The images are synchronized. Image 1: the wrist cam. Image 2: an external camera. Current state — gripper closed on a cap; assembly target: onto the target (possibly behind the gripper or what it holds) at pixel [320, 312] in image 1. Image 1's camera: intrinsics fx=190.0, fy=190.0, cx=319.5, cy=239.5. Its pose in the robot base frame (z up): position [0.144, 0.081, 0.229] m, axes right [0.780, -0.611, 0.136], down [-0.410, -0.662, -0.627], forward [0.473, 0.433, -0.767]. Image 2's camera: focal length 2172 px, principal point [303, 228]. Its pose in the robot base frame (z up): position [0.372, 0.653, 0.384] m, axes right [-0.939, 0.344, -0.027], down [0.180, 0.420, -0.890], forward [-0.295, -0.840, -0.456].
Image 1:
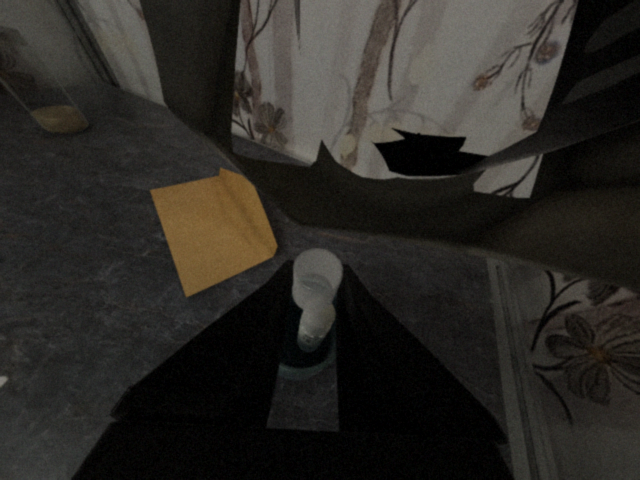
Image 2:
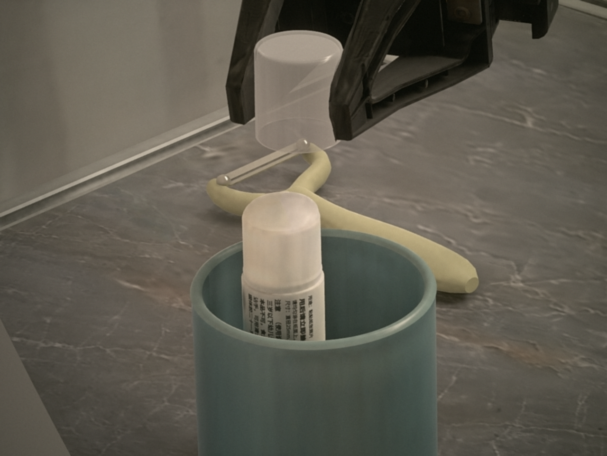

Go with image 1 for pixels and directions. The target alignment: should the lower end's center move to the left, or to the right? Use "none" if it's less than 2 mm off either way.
Right

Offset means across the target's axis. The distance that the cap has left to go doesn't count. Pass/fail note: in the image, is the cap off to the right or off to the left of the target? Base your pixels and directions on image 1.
Off to the left

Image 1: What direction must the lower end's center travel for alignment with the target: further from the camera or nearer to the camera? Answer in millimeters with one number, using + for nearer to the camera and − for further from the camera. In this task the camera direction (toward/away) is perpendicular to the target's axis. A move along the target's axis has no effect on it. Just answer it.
2.1

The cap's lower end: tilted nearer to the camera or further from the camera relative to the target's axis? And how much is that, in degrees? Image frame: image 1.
Further, 1°

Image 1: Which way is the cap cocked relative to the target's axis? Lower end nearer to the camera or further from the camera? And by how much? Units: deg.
Further, 1°
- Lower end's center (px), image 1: [313, 291]
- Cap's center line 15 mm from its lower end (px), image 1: [316, 279]
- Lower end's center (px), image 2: [299, 135]
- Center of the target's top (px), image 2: [282, 200]
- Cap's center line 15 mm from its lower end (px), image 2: [298, 87]
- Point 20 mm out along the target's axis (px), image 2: [280, 138]
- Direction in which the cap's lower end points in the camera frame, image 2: [0.01, 0.89, 0.45]
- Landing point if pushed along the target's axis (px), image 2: [301, 209]
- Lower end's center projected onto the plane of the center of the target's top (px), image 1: [309, 305]

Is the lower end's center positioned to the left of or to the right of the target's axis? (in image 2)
Right

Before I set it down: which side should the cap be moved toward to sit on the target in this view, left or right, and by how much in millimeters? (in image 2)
Left, 5.5 millimeters
